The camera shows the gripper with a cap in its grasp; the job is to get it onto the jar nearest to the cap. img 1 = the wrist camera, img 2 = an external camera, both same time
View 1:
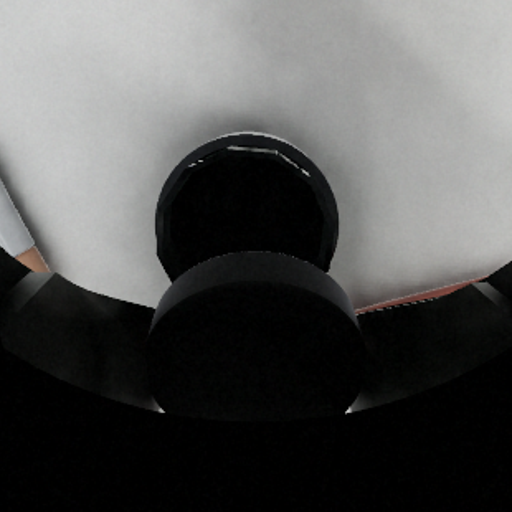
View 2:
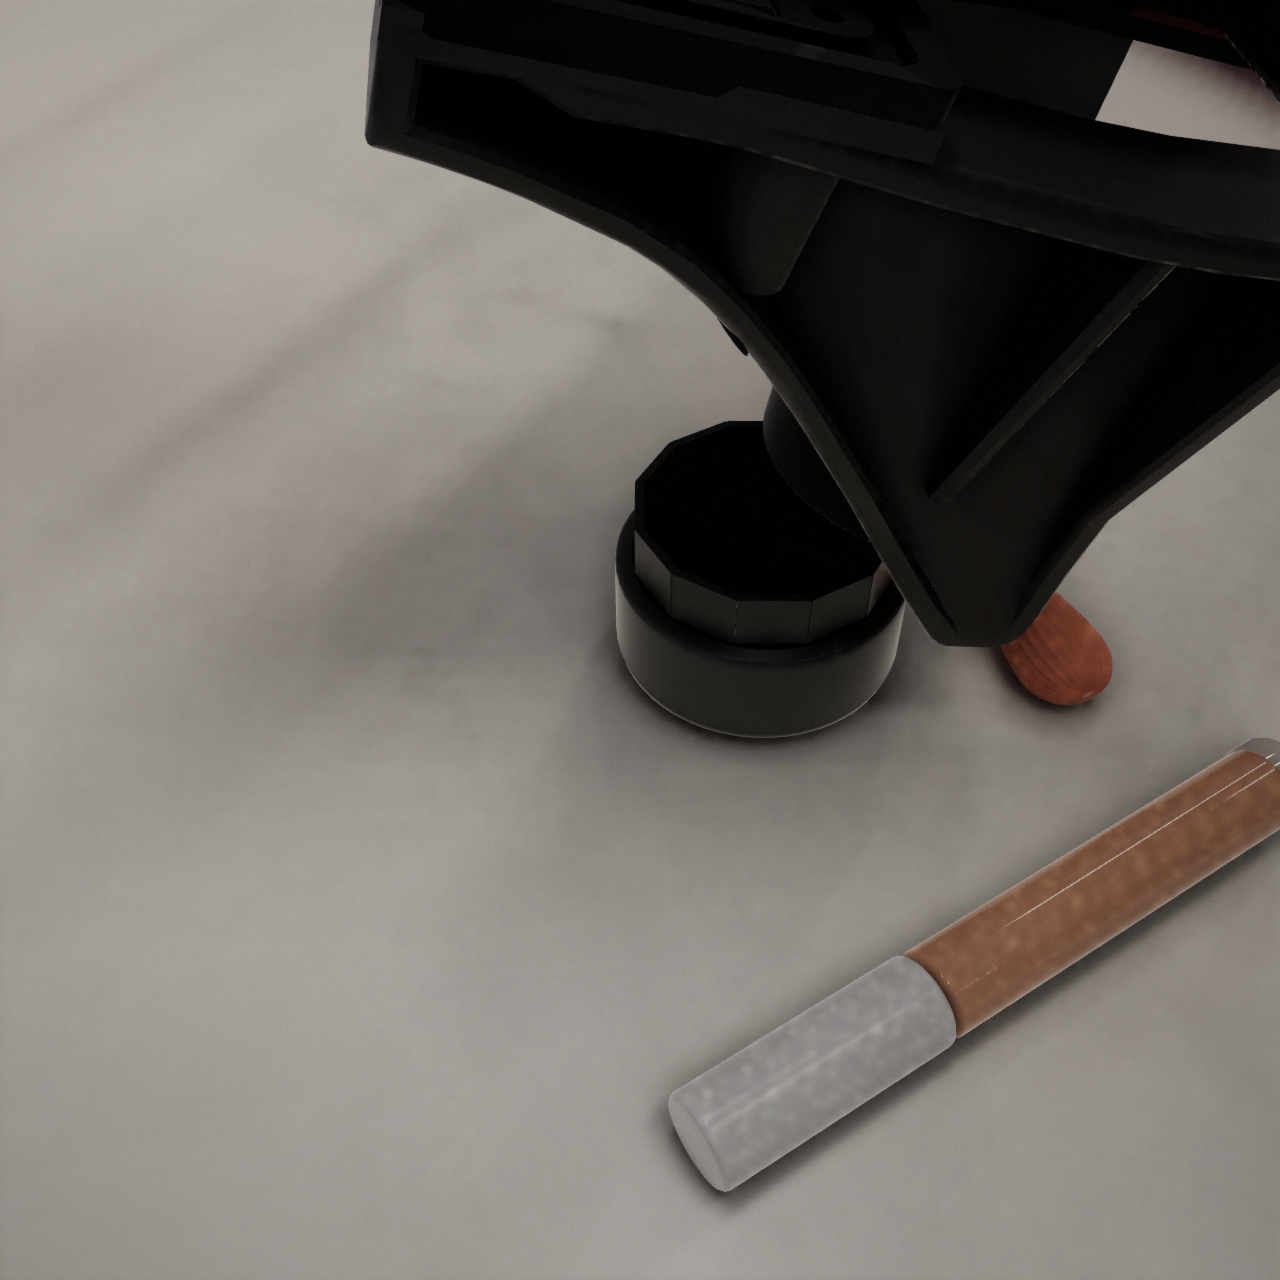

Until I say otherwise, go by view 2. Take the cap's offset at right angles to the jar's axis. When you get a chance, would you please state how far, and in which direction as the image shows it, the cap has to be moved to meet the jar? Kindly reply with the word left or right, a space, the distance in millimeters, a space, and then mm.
left 21 mm
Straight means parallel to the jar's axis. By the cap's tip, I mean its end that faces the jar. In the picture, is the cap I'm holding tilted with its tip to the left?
Yes
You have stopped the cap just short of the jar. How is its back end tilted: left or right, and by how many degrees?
Right, 10.3°
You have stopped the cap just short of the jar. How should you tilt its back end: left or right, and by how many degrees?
Left, 10.3°
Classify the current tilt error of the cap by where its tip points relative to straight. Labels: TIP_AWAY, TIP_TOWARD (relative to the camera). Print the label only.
TIP_TOWARD
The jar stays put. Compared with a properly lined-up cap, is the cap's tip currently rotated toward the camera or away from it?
The tip is rotated 4.4° toward the camera.
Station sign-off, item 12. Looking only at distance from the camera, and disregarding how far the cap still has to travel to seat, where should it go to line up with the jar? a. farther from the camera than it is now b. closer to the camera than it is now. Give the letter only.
b
